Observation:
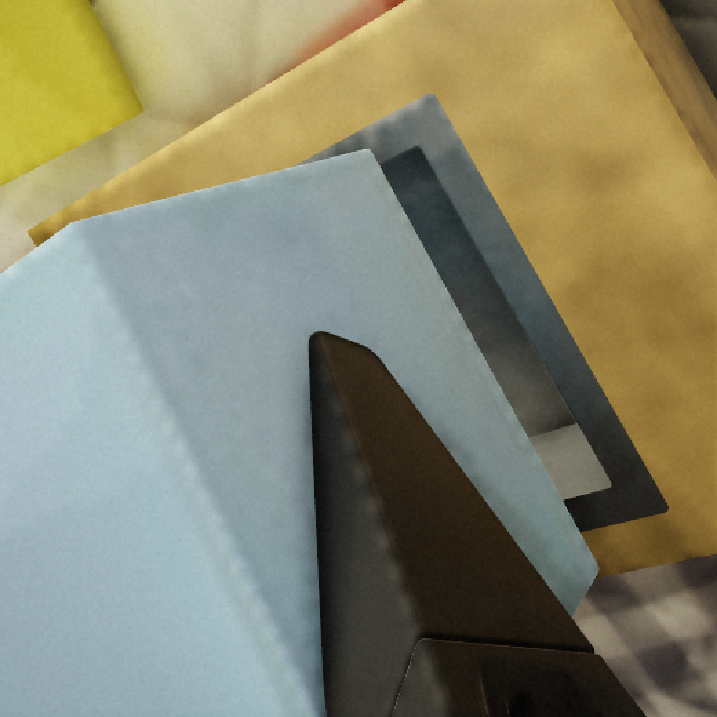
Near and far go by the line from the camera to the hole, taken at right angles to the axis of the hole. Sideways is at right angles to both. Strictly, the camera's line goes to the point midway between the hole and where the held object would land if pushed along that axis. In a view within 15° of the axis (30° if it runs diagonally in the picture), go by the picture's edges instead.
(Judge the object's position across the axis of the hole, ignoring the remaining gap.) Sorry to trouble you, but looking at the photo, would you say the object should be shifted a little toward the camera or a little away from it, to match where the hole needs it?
away
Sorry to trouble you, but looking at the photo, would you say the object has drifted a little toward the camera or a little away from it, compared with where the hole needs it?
toward
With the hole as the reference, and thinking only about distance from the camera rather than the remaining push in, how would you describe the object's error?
Closer to the camera than the target
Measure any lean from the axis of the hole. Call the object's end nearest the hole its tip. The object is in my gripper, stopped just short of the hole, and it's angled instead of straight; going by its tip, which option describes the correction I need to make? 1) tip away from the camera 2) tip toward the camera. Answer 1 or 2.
2
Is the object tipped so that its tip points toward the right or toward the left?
Its tip points toward the right.
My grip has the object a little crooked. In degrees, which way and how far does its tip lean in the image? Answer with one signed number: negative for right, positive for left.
-12.4°
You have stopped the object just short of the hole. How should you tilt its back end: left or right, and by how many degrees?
Right, 12.4°
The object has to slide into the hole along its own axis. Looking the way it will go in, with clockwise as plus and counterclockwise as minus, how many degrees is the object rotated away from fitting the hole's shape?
-4.9°
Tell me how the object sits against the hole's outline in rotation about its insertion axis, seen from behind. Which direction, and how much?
Counterclockwise, 4.9 degrees
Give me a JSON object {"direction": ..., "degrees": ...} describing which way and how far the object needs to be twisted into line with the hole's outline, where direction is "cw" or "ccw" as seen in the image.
{"direction": "cw", "degrees": 4.9}
